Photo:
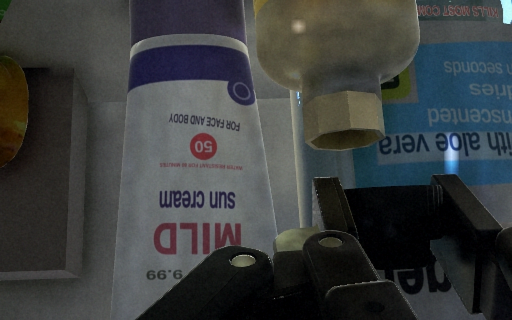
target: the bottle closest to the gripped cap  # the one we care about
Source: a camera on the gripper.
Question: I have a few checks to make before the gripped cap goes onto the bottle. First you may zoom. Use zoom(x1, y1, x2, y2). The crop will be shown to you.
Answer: zoom(212, 0, 512, 300)
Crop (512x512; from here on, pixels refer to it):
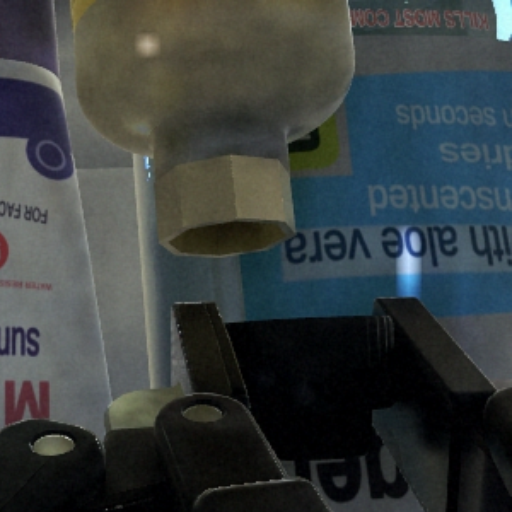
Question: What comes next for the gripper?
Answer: Tilt the gripped cap's back end 2° right and 9° closer to the camera, pivoting on its leading end. Shift the gripped cap 10.0 mm left. Then guide it straight on.
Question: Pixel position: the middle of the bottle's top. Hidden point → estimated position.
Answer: (227, 239)
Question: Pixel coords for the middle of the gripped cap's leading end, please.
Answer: (300, 321)
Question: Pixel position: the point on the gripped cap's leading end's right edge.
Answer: (392, 316)
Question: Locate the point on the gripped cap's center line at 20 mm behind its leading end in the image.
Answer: (308, 451)
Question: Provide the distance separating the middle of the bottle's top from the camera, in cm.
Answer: 16.6 cm
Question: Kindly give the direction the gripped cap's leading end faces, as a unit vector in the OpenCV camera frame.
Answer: [-0.04, -0.99, 0.10]
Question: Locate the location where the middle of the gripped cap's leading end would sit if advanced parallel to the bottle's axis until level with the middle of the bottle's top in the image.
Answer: (290, 231)
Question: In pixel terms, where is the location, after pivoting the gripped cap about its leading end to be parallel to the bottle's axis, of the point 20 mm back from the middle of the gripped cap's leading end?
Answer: (315, 451)
